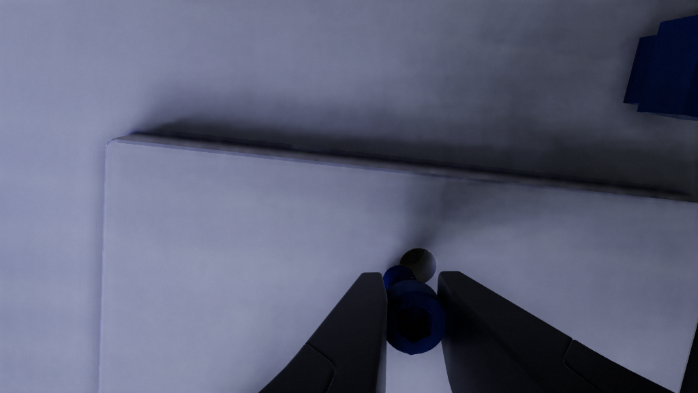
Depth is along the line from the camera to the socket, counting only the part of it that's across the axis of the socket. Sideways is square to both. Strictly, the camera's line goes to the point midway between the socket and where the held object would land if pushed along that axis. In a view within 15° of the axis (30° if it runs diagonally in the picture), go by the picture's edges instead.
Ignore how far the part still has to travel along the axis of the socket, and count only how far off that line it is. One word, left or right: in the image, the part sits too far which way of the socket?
left
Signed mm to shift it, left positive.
-5.8 mm
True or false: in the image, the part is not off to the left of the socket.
False
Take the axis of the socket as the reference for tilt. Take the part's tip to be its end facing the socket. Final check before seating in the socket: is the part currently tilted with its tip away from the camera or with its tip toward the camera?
It is tilted with its tip 5° away from the camera.
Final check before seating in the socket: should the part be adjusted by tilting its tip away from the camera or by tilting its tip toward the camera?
It should be adjusted by tilting its tip 5° toward the camera.
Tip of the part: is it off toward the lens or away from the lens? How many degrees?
Away from the lens, 5°
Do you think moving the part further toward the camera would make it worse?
No
